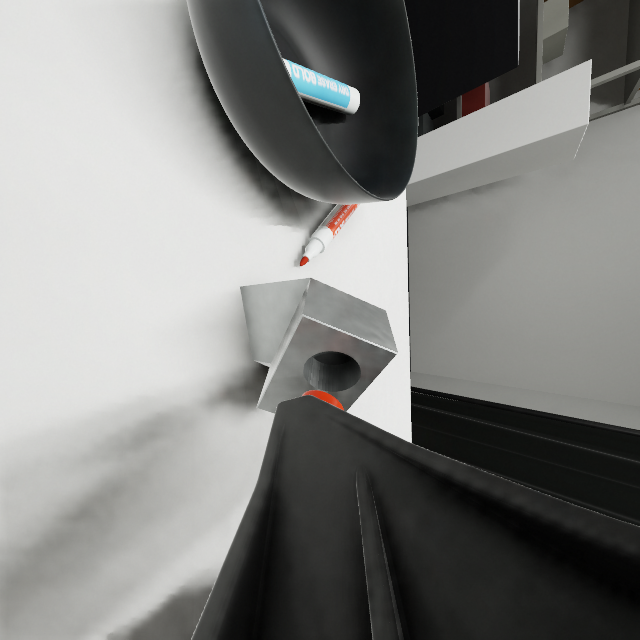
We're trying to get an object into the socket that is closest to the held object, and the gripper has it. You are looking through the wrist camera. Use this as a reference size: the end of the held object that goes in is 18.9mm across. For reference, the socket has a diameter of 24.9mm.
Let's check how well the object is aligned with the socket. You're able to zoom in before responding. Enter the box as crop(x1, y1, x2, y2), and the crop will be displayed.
crop(270, 310, 400, 440)
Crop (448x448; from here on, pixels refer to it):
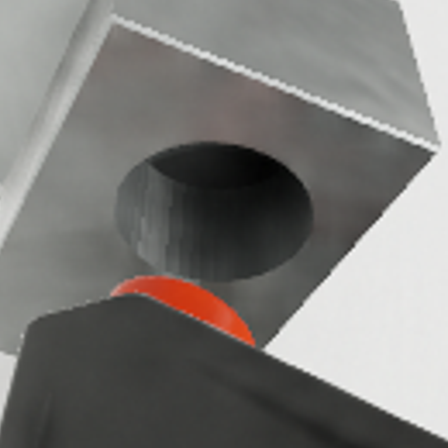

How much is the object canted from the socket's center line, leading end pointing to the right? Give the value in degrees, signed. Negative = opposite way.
17

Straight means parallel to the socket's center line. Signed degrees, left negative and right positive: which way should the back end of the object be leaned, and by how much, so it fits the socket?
+17°

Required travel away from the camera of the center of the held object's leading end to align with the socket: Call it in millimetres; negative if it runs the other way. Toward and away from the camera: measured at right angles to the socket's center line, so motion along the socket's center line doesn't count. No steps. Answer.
1.3

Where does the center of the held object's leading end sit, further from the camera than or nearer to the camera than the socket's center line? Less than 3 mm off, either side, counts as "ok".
ok
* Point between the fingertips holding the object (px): (121, 372)
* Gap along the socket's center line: 17.8 mm
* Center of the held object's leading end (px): (181, 330)
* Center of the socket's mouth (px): (212, 216)

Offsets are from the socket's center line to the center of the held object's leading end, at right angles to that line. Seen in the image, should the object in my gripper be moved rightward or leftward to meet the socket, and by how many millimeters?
Rightward, 2.8 mm
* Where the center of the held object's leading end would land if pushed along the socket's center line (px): (190, 207)
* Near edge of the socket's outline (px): (217, 142)
